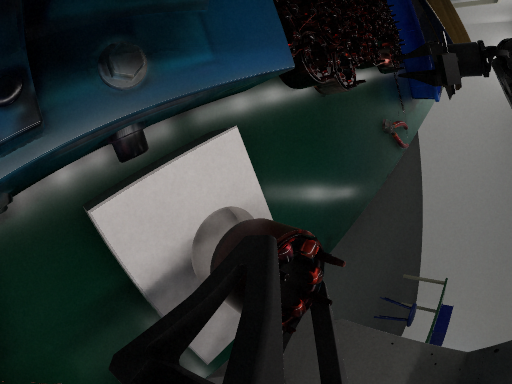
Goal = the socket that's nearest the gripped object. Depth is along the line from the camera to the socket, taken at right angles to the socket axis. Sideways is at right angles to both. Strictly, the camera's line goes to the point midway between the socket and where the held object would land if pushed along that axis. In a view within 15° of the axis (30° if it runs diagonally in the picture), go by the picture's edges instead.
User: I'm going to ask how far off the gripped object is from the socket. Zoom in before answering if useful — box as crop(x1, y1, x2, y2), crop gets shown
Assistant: crop(150, 160, 370, 380)
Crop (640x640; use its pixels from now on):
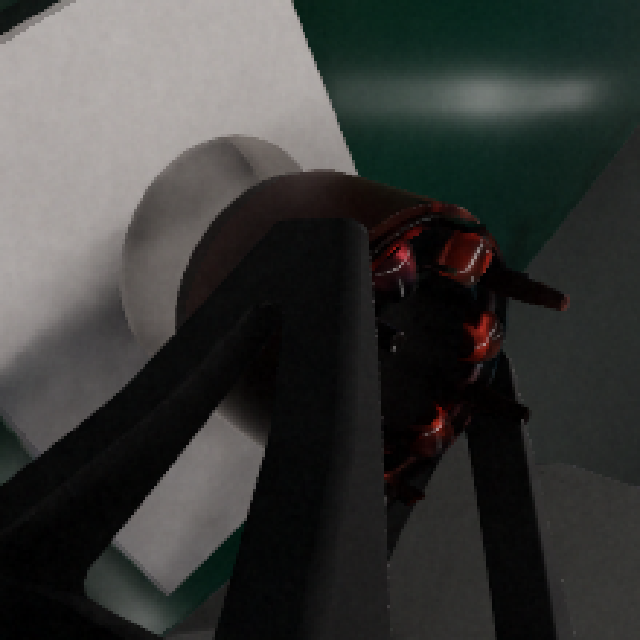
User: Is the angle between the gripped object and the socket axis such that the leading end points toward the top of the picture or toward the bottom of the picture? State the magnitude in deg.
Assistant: Up, 5 degrees
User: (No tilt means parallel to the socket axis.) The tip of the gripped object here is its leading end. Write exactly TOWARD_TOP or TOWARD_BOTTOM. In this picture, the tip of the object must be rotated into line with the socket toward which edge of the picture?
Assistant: TOWARD_BOTTOM
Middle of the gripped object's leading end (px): [284, 295]
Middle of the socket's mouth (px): [231, 260]
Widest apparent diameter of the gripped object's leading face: 252 px
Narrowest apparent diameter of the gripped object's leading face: 180 px
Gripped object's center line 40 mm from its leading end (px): [458, 380]
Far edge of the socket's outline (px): [313, 291]
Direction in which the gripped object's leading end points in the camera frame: [-0.65, -0.13, 0.75]
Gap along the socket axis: 17 mm
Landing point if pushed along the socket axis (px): [226, 274]
